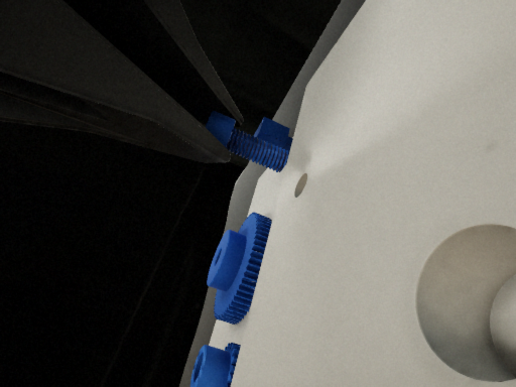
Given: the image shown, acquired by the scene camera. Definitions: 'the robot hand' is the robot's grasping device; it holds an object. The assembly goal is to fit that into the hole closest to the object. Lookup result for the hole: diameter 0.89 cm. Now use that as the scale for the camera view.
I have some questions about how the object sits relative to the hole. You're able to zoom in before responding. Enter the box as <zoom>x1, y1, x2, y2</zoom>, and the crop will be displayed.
<zoom>170, 50, 340, 220</zoom>
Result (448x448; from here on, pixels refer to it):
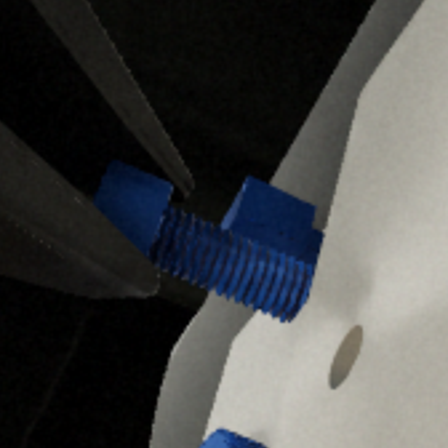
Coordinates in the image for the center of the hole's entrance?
(344, 356)
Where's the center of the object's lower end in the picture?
(299, 295)
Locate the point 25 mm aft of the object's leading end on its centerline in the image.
(116, 219)
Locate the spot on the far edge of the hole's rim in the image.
(335, 351)
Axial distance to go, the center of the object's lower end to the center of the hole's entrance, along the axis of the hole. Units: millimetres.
9.0 mm
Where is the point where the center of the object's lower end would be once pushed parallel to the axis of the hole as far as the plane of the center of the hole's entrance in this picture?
(360, 322)
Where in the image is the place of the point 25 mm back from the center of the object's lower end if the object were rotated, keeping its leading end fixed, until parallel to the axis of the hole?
(118, 214)
